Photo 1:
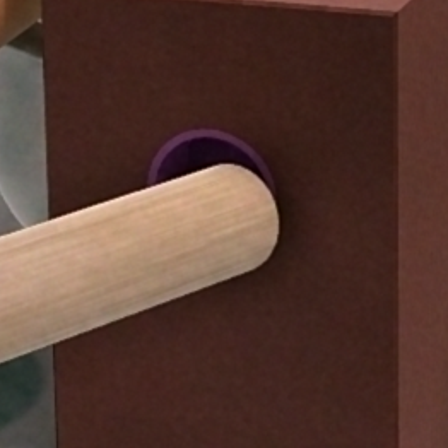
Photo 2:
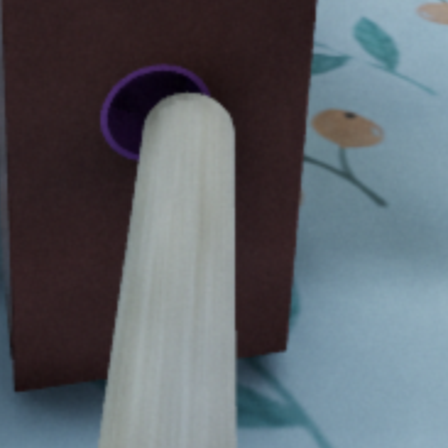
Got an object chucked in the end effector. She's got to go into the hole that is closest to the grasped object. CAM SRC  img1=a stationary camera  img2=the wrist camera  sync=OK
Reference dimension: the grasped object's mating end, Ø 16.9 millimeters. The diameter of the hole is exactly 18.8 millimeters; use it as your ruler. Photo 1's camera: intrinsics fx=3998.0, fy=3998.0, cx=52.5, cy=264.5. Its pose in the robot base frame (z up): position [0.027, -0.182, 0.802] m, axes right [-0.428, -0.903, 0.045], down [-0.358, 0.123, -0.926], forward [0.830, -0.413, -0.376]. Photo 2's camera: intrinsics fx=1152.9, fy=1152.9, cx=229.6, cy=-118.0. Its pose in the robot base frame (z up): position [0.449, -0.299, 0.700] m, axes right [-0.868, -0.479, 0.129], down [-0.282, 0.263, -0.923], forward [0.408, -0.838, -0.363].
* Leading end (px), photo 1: (235, 217)
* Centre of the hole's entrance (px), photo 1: (211, 194)
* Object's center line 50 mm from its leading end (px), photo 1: (46, 283)
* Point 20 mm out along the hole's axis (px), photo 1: (167, 236)
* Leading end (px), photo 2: (188, 131)
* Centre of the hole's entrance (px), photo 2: (156, 114)
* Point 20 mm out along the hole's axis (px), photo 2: (177, 179)
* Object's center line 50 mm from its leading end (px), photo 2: (178, 303)
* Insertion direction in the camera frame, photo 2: [-0.24, -0.38, 0.89]
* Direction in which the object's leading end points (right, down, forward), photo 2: [0.00, -0.29, 0.96]
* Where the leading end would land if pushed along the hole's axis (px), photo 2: (184, 119)
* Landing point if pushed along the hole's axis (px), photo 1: (244, 208)
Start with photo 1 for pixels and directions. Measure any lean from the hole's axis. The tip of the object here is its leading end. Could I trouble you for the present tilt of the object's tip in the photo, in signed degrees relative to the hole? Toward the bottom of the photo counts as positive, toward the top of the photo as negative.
+5.4°
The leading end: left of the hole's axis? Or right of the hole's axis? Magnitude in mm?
Right, 5.4 mm
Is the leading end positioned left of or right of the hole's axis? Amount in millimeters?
Right, 5.4 mm
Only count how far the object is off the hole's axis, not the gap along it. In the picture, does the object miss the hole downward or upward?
It misses downward in the picture.
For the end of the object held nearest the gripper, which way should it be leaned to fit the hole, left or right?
right
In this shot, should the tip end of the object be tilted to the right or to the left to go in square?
It should be tilted to the left.
